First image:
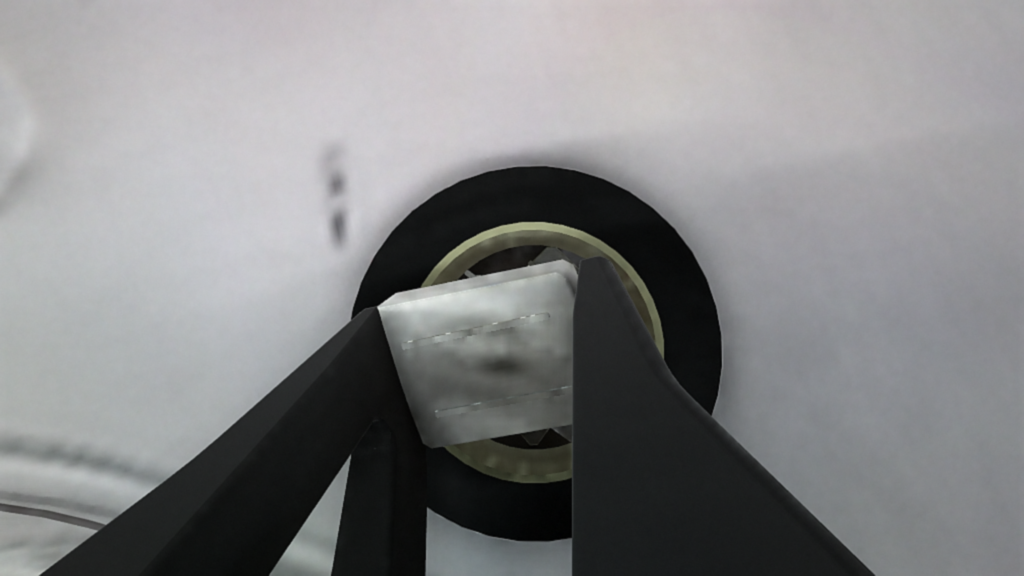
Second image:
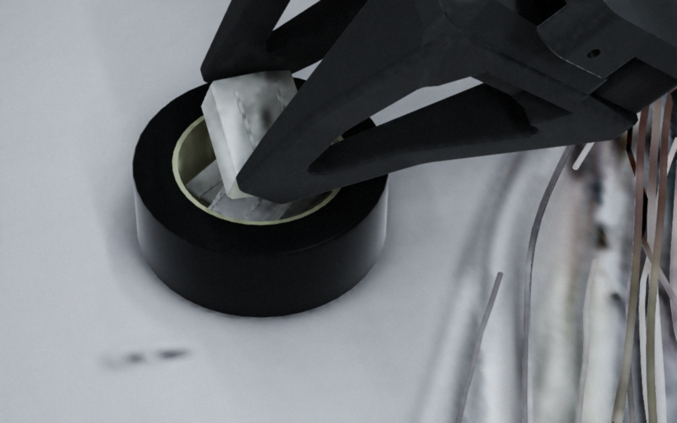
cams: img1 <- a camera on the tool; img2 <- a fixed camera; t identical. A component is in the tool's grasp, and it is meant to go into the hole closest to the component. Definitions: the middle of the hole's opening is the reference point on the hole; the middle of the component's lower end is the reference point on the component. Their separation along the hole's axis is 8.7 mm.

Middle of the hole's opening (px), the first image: (532, 351)
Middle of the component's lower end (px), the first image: (508, 341)
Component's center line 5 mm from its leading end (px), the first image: (501, 353)
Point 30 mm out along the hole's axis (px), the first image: (531, 363)
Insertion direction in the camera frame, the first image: [0.04, 0.05, 1.00]
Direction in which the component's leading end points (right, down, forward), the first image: [0.17, -0.24, 0.95]
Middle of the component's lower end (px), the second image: (253, 143)
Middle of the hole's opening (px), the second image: (261, 160)
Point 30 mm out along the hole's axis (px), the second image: (259, 60)
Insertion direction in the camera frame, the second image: [-0.02, 0.69, 0.73]
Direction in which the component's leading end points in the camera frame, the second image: [-0.31, 0.57, 0.76]
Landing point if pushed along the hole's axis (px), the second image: (254, 171)
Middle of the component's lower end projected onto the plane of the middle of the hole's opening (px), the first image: (510, 339)
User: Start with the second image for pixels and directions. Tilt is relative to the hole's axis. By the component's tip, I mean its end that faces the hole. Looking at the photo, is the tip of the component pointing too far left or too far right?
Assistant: It's pointing too far left.
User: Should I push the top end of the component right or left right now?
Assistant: Left
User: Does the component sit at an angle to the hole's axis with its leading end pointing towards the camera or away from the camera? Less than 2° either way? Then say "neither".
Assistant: Away
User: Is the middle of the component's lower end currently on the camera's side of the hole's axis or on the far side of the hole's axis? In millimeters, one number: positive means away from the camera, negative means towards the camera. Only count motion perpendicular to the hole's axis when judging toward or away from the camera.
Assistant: -3.5
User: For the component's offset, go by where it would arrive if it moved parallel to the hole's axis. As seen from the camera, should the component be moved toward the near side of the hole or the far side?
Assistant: far
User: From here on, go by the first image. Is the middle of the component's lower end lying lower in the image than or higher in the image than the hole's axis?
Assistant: Higher
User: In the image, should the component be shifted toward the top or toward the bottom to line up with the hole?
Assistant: Toward the bottom
